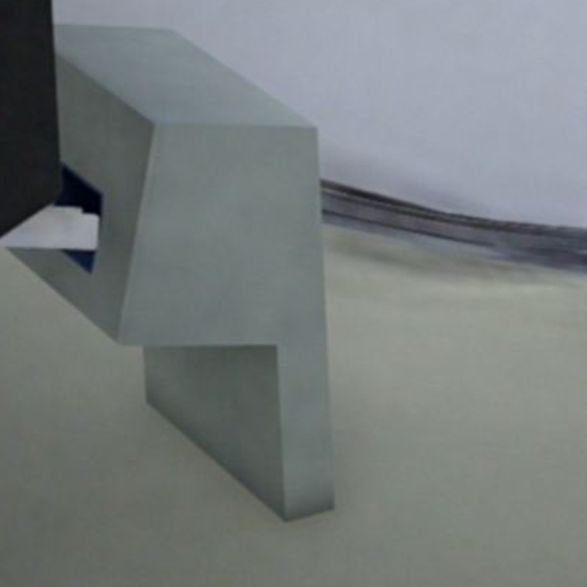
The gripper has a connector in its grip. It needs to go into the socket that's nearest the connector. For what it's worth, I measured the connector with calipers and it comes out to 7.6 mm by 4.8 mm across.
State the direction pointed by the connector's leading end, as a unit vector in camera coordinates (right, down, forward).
[0.85, 0.06, 0.53]
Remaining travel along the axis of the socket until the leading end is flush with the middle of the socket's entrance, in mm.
2.6 mm
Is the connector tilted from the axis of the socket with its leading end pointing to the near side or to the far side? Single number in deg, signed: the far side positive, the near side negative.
-1
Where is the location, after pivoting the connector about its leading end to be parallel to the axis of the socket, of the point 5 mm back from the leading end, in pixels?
(53, 228)
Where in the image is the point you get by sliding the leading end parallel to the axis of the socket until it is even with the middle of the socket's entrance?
(108, 229)
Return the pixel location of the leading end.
(89, 228)
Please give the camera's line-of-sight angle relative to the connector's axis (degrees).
65°
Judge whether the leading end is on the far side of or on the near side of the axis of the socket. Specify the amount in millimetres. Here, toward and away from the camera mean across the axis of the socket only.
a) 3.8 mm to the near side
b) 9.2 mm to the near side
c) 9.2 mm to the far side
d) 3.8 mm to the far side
b
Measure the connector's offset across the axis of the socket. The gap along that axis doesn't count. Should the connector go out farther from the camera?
Yes
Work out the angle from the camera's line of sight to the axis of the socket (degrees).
64°
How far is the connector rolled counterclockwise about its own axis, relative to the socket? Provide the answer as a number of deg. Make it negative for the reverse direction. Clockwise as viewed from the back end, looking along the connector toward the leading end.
+16
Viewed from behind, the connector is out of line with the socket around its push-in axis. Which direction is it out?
Counterclockwise
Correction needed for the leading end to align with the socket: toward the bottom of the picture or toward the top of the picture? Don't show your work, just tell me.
Up
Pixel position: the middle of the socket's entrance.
(76, 217)
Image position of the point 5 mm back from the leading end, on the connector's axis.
(53, 227)
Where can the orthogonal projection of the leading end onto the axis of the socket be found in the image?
(57, 217)
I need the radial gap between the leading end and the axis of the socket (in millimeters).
9.3 mm
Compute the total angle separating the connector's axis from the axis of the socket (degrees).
1°
